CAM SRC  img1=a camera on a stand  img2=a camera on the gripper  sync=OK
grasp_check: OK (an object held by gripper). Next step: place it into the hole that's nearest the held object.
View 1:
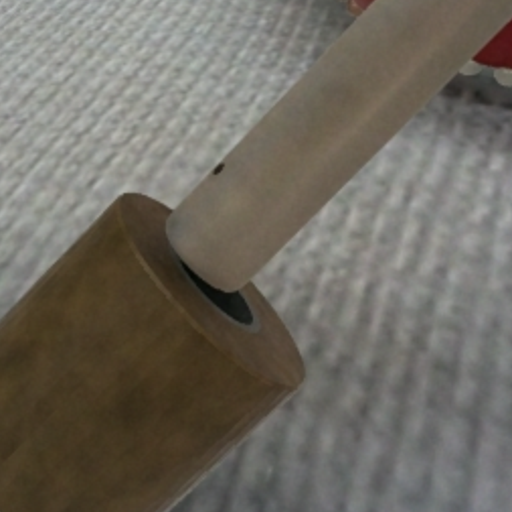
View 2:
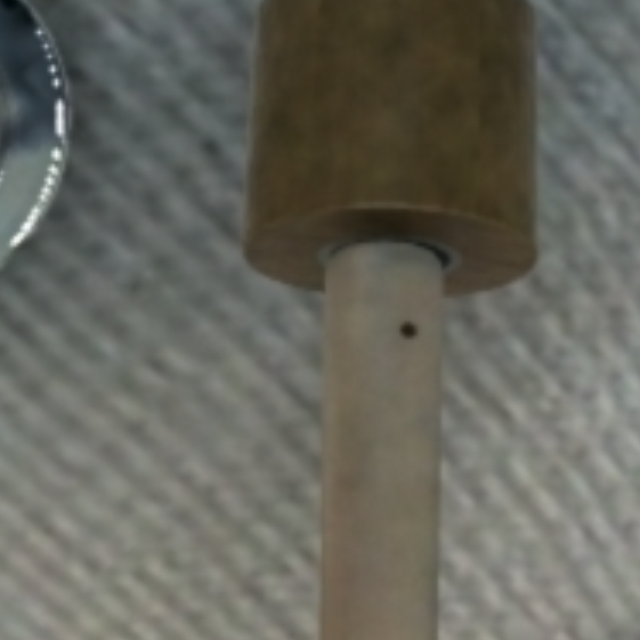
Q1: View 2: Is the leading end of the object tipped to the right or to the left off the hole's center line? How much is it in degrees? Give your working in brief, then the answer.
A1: Leading end at [384, 254]
30 mm back along its center line: [381, 467]
If it were straight, that would be at [379, 467]
The difference has a component of 2.3 px to the right
At about 7.66 px/mm, that's 2.3 / 7.66 = 0.3 mm
Its rear end leans asin(0.3 / 30) = 1° that way, so its leading end points to the left
=> left, 1°
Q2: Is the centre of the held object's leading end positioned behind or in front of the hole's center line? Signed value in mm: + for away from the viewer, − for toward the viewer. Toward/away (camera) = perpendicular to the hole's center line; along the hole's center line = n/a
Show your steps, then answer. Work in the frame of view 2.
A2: View 2: leading end at [384, 254], hole at [389, 258]
View 1: leading end at [195, 261], hole at [214, 283]
Let g be the gap along the axis, d the offset away from view 2's camera, and s the offset to the right in view 2
s ≈ -0.7 mm
In view 2 it looks -0.6 mm out along the axis: 0.95 g + 0.32 d = -0.6
In view 1 it looks -4.4 mm across the axis (down is positive): 0.61 d - 0.8 s = -4.4
Solving: g = 2.1 mm, d = -8.1 mm
=> -8.1
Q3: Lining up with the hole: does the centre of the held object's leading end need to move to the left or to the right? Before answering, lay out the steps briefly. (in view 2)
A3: Leading end at [384, 254], hole at [389, 258]
Gap along the axis ≈ 2.2 mm
Pushed straight in, it lands at [384, 239]
Its miss has a component of 5.5 px to the left
Scale that way ≈ 7.32 px/mm
Offset = 5.5 / 7.32 = 0.8 mm
=> right
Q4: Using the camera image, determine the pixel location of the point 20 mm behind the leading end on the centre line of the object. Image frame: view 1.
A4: [288, 166]
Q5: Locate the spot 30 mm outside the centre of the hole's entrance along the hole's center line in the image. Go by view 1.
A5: [349, 150]
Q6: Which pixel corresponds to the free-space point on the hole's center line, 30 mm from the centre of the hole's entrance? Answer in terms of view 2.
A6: [384, 460]
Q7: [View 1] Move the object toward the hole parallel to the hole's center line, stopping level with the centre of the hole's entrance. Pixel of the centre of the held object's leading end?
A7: [186, 270]
